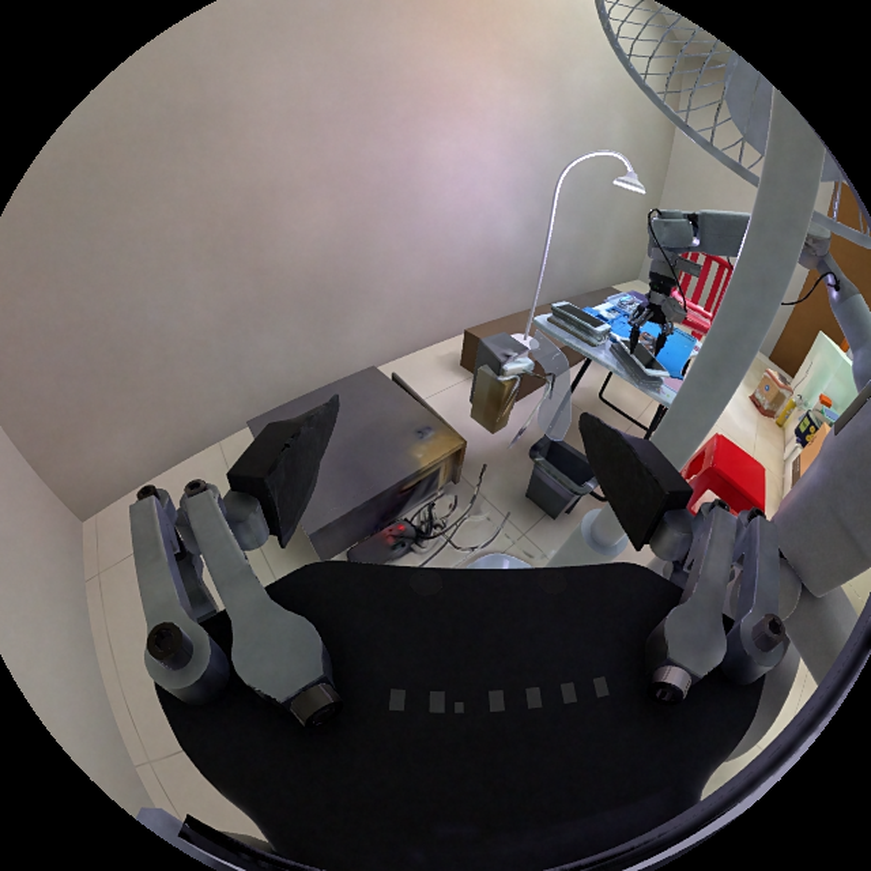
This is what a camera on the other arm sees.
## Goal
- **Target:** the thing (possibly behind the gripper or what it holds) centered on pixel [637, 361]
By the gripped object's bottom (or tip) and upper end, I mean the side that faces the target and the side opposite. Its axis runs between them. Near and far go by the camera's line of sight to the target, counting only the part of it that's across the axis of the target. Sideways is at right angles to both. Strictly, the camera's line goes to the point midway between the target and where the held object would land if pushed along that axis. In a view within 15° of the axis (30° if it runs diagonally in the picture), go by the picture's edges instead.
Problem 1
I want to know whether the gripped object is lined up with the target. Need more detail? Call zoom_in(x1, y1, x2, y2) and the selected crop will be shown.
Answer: zoom_in(590, 280, 730, 420)
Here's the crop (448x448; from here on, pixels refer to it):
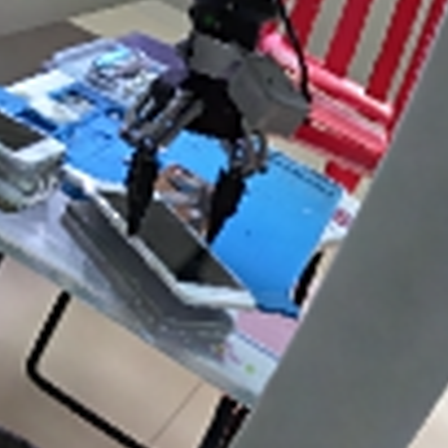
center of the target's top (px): (151, 257)
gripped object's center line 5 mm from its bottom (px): (167, 239)
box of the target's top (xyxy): [65, 197, 240, 325]
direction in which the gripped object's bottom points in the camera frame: [-0.07, 0.70, 0.71]

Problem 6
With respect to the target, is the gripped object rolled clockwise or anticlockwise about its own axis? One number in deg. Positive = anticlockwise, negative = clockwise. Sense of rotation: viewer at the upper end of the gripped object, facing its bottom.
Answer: 0
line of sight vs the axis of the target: 67°
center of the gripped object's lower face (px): (165, 245)
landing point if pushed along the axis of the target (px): (158, 260)

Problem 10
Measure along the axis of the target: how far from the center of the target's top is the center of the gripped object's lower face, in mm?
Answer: Hard to tell at this size: roughly 0 to 78 mm. A closer look would settle it.

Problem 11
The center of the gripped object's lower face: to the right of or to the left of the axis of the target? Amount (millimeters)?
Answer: Can't tell exactly from this view: probably between 1 mm right and 15 mm right. I'd look again from closer, or from another side.
